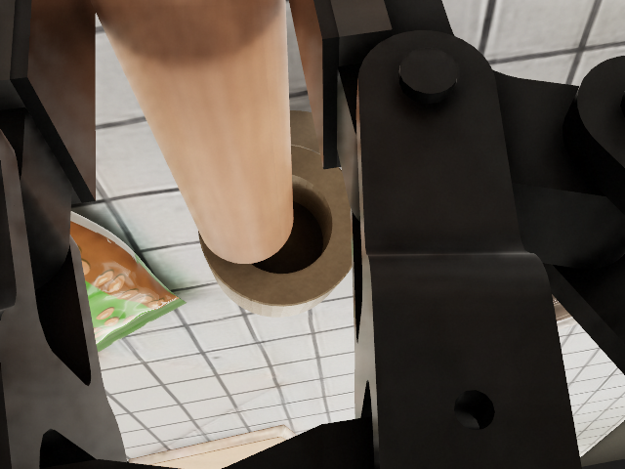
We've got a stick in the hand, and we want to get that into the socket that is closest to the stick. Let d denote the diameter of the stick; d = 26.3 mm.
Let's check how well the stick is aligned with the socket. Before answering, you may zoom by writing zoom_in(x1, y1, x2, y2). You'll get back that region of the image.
zoom_in(140, 70, 400, 330)
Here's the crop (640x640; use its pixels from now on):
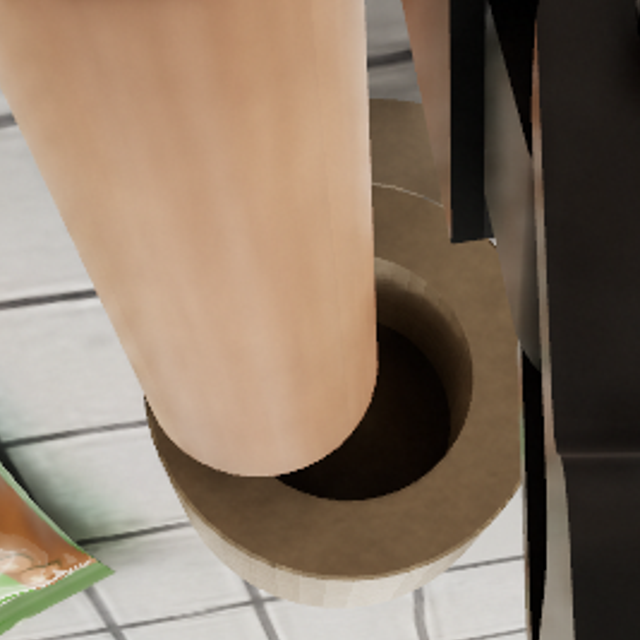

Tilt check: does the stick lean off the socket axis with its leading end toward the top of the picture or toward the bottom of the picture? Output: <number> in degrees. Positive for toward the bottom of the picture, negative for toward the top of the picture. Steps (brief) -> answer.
Leading end at (261,368)
50 mm back along its center line: (219,194)
If it were straight, that would be at (251,251)
The difference has a component of 57.0 px toward the top of the picture
At about 11.17 px/mm, that's 57.0 / 11.17 = 5.1 mm
Its tail end leans asin(5.1 / 50) = 6° that way, so its leading end points toward the bottom of the picture
Answer: 6

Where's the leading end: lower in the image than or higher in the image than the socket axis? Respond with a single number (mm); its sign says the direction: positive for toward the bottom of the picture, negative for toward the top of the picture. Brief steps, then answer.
Leading end at (261,368), socket at (348,375)
Gap along the axis ≈ 5.4 mm
Pushed straight in, it lands at (262,377)
Its miss has a component of 3.1 px toward the bottom of the picture
Scale that way ≈ 8.42 px/mm
Offset = 3.1 / 8.42 = 0.4 mm
Answer: 0.4

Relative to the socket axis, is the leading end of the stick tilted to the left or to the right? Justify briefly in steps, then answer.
Leading end at (261,368)
50 mm back along its center line: (219,194)
If it were straight, that would be at (251,251)
The difference has a component of 32.4 px to the left
At about 11.59 px/mm, that's 32.4 / 11.59 = 2.8 mm
Its tail end leans asin(2.8 / 50) = 3° that way, so its leading end points to the right
Answer: right

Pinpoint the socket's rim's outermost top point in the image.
(349,253)

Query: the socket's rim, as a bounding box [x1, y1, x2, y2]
[222, 254, 472, 500]

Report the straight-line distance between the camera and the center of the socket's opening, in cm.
21.0 cm

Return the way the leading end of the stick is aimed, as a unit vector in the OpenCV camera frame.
[-0.01, 0.28, 0.96]

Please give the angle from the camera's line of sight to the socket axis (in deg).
12 deg
